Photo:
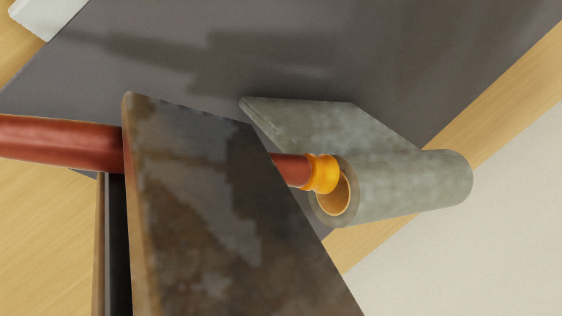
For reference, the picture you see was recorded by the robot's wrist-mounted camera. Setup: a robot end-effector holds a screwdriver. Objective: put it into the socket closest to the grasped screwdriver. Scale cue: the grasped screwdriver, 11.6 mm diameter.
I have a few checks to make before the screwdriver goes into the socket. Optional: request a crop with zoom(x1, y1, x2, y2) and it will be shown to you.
zoom(260, 110, 380, 230)
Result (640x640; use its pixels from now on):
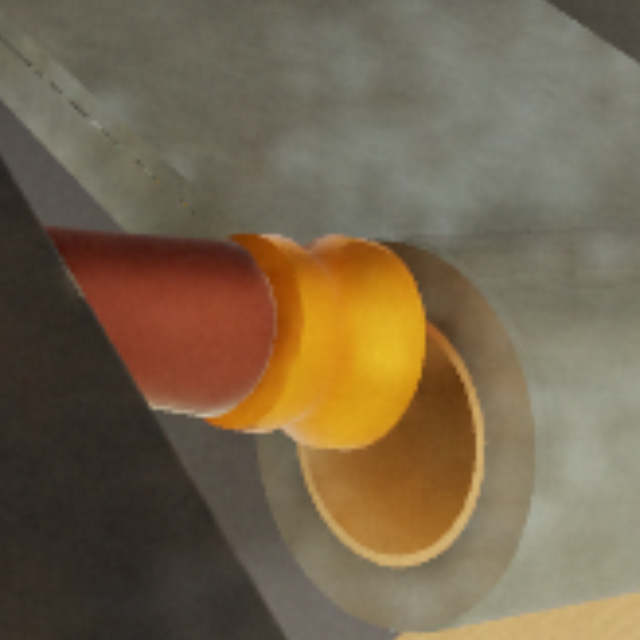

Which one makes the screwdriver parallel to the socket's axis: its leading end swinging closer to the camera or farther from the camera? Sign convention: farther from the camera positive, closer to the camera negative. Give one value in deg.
0

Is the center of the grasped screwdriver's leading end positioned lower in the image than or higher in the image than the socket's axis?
Higher

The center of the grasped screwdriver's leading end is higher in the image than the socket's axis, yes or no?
Yes

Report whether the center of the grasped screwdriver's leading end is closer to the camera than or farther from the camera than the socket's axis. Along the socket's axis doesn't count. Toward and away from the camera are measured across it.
Closer

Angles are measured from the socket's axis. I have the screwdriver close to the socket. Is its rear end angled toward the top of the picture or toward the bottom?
Top

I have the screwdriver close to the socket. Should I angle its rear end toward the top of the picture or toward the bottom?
Bottom

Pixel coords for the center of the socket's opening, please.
[386, 435]

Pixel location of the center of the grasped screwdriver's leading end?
[357, 344]

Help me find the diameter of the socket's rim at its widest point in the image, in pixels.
241 px

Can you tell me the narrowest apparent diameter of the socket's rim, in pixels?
170 px

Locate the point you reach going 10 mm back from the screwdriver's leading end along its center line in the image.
[219, 328]

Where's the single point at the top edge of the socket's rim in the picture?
[373, 316]

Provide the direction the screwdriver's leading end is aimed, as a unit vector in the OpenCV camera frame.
[0.79, 0.11, 0.60]

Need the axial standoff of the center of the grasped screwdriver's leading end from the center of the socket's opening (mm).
2.3 mm

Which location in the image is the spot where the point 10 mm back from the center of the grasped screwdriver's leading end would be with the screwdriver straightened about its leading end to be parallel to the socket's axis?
[221, 356]

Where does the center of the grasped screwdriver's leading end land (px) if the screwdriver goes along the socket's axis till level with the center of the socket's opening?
[386, 342]

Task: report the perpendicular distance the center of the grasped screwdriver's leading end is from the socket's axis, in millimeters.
5.2 mm
